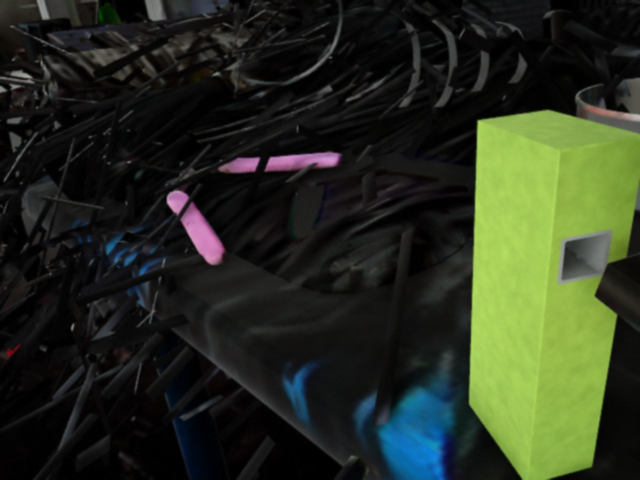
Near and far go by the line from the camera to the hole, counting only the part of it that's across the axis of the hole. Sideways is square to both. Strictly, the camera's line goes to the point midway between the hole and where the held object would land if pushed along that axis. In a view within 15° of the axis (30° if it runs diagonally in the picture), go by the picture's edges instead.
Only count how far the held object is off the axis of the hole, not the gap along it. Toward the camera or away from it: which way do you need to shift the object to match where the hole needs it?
Away
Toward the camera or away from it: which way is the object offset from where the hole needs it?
Toward
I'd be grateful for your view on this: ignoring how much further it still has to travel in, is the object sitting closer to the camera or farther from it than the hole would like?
closer
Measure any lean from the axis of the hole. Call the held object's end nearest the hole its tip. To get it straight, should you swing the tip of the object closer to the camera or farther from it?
farther
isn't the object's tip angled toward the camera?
yes
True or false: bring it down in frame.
True
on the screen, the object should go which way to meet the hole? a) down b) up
a
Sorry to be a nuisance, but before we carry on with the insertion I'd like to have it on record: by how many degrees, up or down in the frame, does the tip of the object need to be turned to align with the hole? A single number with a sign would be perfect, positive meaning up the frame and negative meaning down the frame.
-4°
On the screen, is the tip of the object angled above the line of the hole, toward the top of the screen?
Yes
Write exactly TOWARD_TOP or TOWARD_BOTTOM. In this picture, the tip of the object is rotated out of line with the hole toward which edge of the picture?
TOWARD_TOP
